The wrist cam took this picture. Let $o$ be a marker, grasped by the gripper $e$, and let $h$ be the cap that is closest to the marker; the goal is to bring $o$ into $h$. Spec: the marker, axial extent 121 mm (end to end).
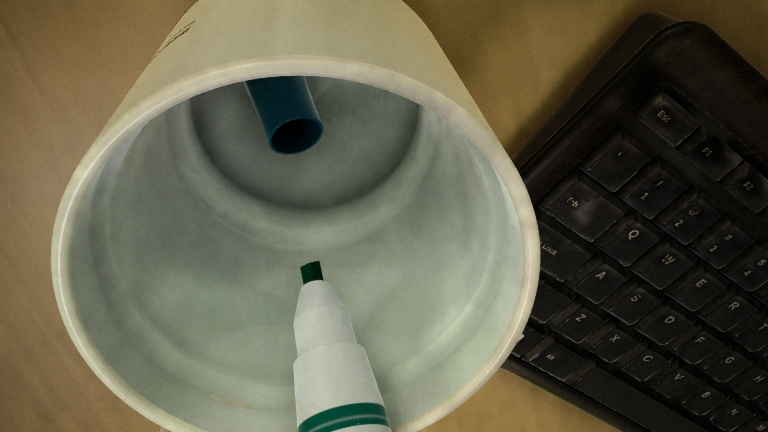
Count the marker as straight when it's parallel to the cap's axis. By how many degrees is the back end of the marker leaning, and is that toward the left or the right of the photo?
6.7°, toward the left.
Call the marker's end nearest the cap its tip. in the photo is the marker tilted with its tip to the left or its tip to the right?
right
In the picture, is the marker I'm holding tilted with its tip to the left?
No
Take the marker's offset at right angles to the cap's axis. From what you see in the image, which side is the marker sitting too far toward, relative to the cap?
The left
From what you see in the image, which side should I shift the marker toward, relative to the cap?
The right
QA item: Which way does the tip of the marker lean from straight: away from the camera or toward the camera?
The tip leans 4.2° away from the camera.
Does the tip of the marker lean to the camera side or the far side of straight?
It leans to the far side, by 4.2°.
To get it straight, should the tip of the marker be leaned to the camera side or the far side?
Lean it 4.2° to the camera side.
